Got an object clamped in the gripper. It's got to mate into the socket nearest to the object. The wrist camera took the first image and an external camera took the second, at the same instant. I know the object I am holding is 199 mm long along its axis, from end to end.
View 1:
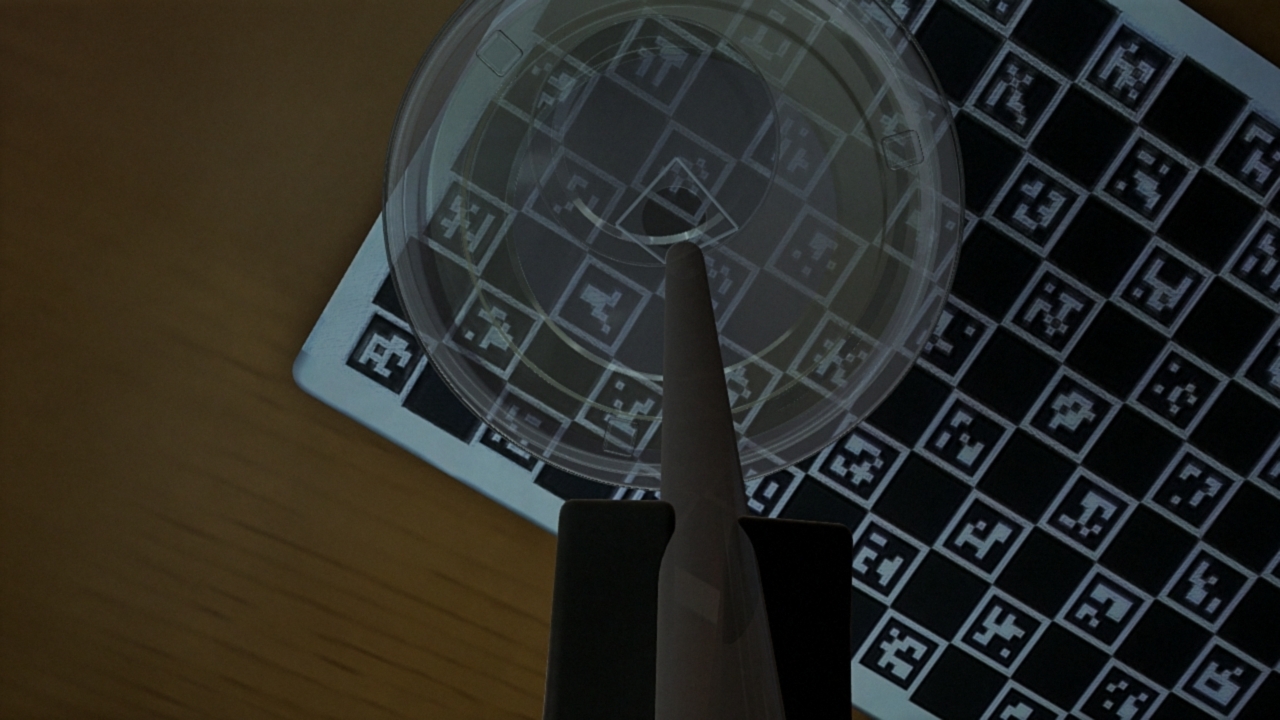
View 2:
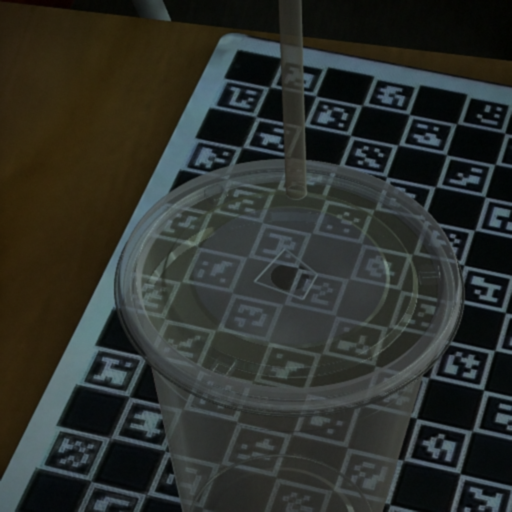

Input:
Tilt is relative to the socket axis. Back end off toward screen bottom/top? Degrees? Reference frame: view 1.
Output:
Toward screen top, 4.1°

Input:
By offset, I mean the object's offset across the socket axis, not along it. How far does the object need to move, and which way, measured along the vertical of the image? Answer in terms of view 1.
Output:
2 mm toward the top

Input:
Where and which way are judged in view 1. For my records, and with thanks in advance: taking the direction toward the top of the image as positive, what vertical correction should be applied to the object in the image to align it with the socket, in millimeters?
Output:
+2 mm

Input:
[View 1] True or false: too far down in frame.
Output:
True
